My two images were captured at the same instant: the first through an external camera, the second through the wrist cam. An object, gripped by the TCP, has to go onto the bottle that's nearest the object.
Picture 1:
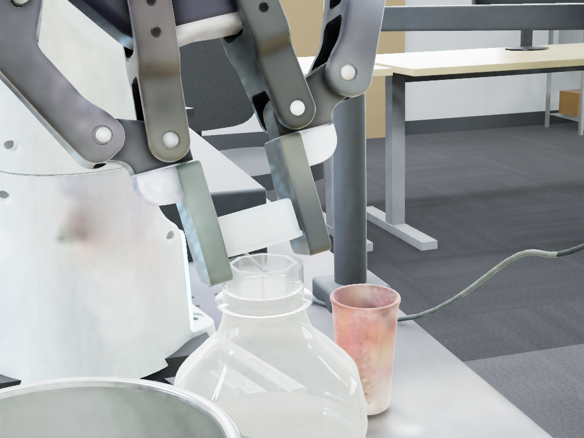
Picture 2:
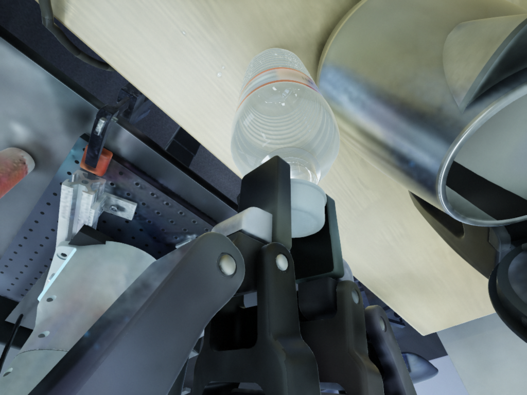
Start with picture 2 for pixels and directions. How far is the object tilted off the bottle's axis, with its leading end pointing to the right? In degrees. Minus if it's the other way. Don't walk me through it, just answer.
+8
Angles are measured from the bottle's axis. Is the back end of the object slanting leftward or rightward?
It slants leftward.
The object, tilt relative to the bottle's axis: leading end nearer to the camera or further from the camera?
nearer
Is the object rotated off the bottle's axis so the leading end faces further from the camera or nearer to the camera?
nearer
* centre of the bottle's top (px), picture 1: x=262, y=263
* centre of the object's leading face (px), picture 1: x=259, y=246
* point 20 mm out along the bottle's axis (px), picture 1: x=260, y=200
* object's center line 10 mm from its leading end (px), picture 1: x=250, y=215
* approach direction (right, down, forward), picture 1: [0.03, 0.97, 0.25]
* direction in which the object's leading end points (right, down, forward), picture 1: [0.27, 0.96, 0.03]
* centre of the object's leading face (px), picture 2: x=291, y=199
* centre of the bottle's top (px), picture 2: x=290, y=190
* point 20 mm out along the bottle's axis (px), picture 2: x=295, y=221
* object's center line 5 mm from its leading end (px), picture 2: x=291, y=209
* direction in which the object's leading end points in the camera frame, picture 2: [0.08, -0.82, 0.56]
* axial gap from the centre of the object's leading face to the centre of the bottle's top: 5.3 mm
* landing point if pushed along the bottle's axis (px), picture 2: x=290, y=191
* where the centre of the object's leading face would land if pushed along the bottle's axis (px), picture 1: x=260, y=263
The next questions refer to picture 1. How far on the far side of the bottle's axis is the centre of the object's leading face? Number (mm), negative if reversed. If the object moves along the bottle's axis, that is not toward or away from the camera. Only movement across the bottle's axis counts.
+0.3
